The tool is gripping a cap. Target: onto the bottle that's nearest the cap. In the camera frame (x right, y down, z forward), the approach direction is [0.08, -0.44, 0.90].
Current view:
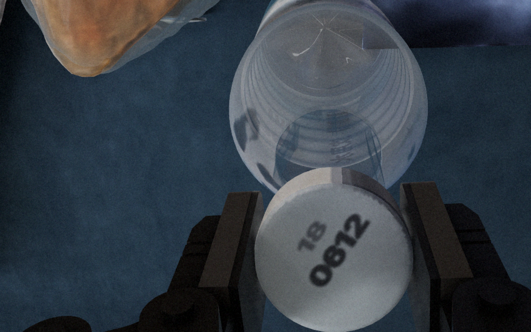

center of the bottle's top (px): [329, 183]
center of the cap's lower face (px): [332, 234]
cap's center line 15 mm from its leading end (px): [332, 259]
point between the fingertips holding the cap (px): [332, 240]
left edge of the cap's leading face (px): [262, 235]
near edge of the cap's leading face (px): [330, 165]
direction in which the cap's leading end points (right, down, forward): [0.11, -0.21, 0.97]
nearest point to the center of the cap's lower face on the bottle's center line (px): [329, 204]
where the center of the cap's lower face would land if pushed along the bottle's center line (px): [331, 211]
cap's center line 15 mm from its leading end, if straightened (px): [334, 276]
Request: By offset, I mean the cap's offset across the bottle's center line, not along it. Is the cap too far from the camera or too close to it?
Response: Too far from the camera, by 7.4 mm.
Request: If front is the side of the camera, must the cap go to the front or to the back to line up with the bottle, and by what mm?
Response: To the front, 7.4 mm.
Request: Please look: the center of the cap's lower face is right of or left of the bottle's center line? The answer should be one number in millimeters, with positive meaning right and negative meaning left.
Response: 0.5
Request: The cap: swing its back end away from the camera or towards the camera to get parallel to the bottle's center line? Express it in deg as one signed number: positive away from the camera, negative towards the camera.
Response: 14
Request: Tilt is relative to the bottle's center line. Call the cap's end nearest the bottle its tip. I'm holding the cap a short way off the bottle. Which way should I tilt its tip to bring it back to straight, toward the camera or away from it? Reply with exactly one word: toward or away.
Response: toward
